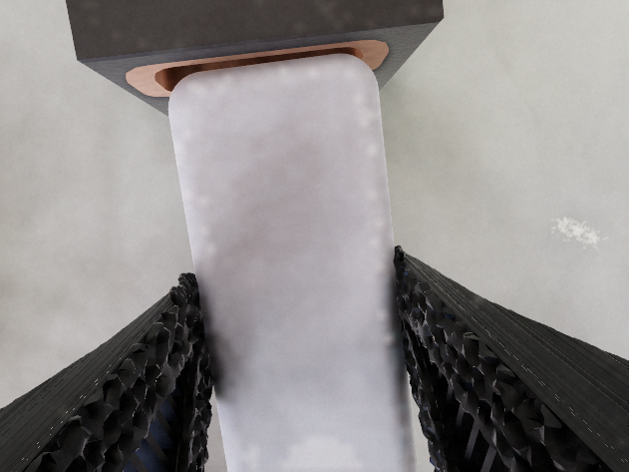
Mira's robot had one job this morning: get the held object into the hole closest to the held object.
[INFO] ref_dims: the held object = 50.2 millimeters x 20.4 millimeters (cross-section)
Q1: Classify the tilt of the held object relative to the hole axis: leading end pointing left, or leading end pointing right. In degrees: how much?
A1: 0°
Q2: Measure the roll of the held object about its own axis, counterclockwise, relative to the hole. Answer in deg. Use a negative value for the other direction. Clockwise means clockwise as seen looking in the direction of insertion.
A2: 3
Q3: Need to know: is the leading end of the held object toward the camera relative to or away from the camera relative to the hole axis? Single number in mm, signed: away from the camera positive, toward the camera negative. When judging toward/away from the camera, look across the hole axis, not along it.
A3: -6.7
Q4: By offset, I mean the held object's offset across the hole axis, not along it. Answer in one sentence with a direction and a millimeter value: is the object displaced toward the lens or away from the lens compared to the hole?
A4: It is displaced 6.7 mm toward the lens.
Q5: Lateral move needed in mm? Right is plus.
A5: -2.3 mm
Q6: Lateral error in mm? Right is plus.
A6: 2.3 mm
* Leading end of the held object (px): (269, 66)
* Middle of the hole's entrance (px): (261, 72)
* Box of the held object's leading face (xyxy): [183, 47, 355, 84]
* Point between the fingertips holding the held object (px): (299, 280)
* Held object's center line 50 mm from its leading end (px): (296, 268)
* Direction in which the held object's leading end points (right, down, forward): [-0.13, -0.99, -0.12]
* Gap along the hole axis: 0.9 mm
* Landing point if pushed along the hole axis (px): (269, 62)
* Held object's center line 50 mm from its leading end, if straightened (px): (296, 268)
